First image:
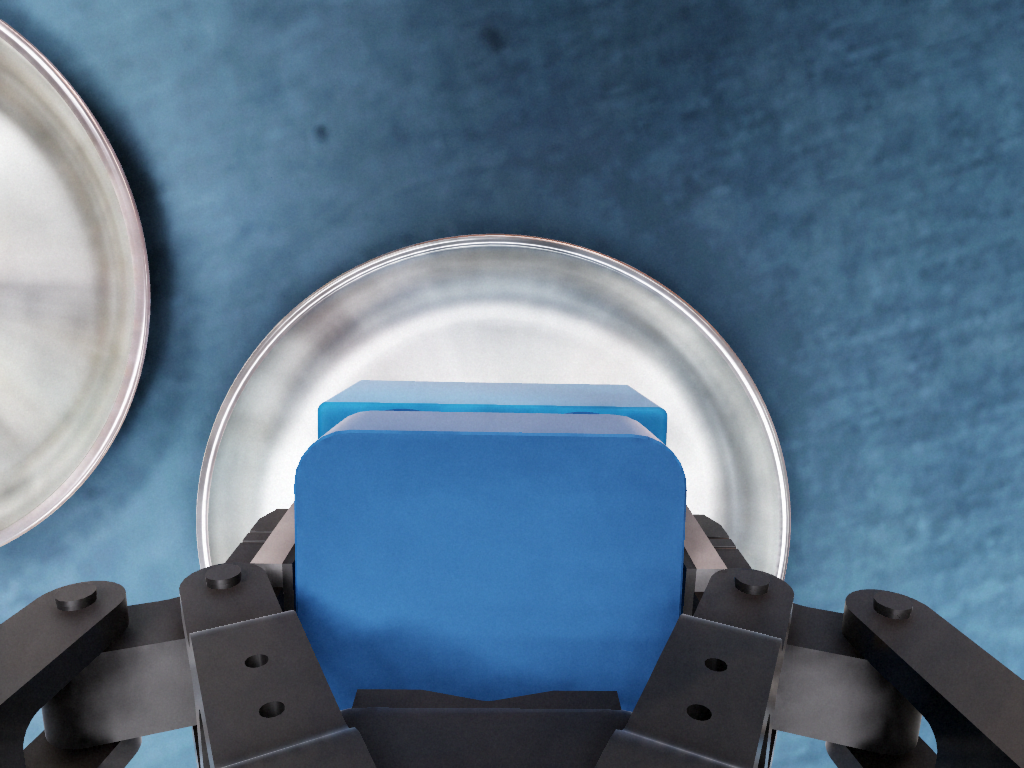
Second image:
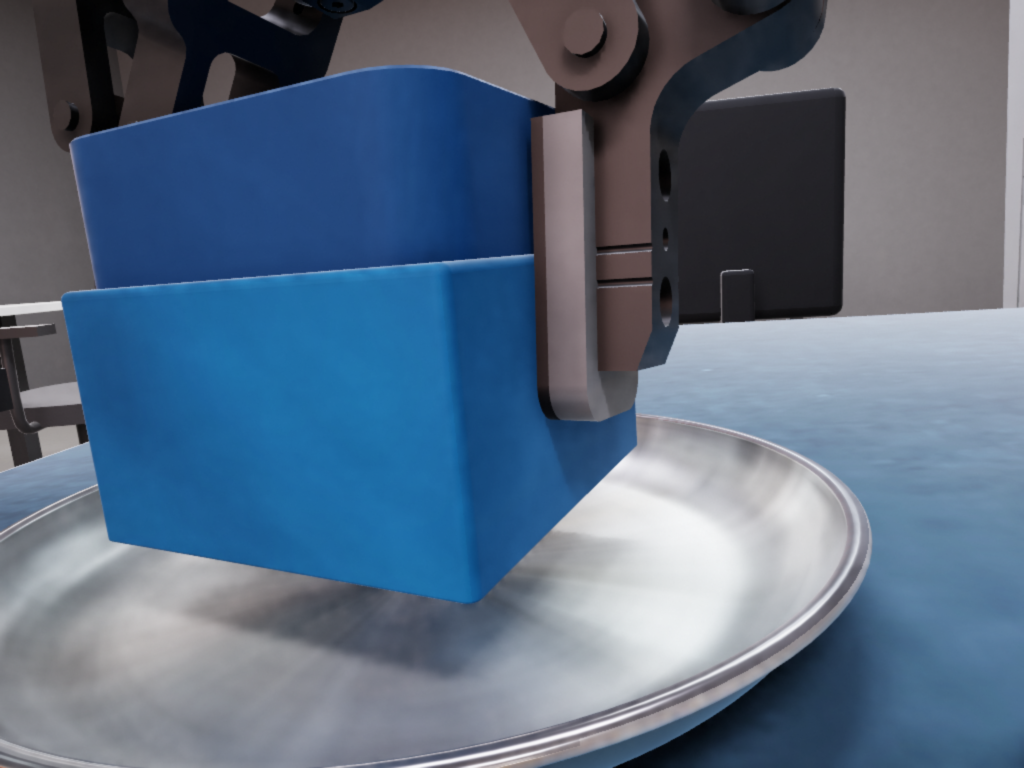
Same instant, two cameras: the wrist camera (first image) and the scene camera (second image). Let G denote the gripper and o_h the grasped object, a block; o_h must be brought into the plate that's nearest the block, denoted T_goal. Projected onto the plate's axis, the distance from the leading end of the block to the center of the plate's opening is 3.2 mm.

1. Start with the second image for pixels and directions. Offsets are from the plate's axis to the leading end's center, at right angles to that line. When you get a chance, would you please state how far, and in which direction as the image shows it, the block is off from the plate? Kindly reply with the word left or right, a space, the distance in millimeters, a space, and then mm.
left 2.6 mm

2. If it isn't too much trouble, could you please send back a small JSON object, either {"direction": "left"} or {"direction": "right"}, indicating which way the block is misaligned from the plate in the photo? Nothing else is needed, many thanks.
{"direction": "left"}

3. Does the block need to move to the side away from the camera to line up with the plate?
Yes

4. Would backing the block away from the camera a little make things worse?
No
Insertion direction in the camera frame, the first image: [-0.01, -0.13, 0.99]
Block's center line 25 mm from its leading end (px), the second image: [385, 337]
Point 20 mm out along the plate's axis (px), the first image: [495, 568]
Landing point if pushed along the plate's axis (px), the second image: [404, 505]
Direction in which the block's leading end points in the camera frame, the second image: [0.08, 0.98, 0.18]
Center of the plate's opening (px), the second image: [419, 493]
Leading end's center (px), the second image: [403, 487]
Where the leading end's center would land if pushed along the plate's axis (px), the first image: [492, 512]

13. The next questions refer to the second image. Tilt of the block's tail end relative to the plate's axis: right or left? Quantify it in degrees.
1° left
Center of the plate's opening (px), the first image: [496, 536]
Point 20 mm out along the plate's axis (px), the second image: [408, 380]
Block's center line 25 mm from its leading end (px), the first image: [491, 554]
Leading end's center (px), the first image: [492, 516]
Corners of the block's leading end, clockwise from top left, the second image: [103, 541], [368, 430], [639, 444], [475, 607]
